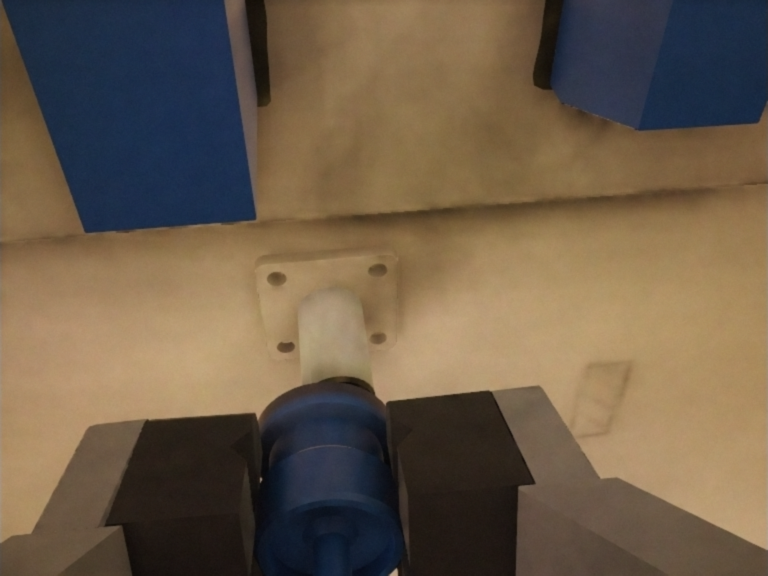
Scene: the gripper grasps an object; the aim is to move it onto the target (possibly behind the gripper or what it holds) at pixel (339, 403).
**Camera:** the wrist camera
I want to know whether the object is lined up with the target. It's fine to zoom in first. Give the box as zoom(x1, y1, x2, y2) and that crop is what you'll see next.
zoom(100, 236, 440, 576)
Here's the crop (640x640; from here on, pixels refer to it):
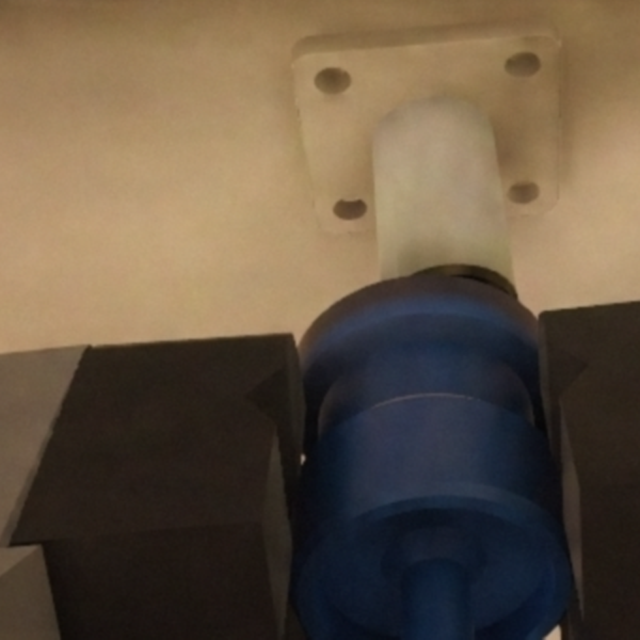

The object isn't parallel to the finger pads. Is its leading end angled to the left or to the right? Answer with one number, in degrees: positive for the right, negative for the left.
0

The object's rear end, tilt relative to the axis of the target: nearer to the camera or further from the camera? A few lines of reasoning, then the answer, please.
If it were straight, the object would be seen about 55° from end-on
It's seen about 42° from end-on
Its rear end leans 55 - 42 = 13° nearer to the camera, so its leading end points further from the camera
Final answer: nearer

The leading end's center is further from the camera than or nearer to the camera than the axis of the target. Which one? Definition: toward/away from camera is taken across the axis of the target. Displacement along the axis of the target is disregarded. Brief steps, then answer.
Leading end at (423, 372), target at (450, 316)
Gap along the axis ≈ 6.7 mm
Pushed straight on, it lands at (416, 277)
Its miss has a component of 41.7 px nearer to the camera
Scale that way ≈ 10.5 px/mm
Offset = 41.7 / 10.5 = 4.0 mm
Final answer: nearer

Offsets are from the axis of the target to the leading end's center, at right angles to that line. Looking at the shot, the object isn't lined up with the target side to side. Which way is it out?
Left

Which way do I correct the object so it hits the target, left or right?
right

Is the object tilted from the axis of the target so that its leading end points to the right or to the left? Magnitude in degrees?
1° right

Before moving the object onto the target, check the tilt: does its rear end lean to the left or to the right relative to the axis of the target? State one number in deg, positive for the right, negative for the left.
-1
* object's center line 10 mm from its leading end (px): (431, 512)
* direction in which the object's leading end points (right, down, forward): [-0.10, -0.51, 0.85]
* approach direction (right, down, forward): [-0.12, -0.69, 0.72]
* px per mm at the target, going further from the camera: 10.2
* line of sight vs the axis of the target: 53°
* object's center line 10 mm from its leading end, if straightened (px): (437, 538)
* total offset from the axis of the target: 4.4 mm
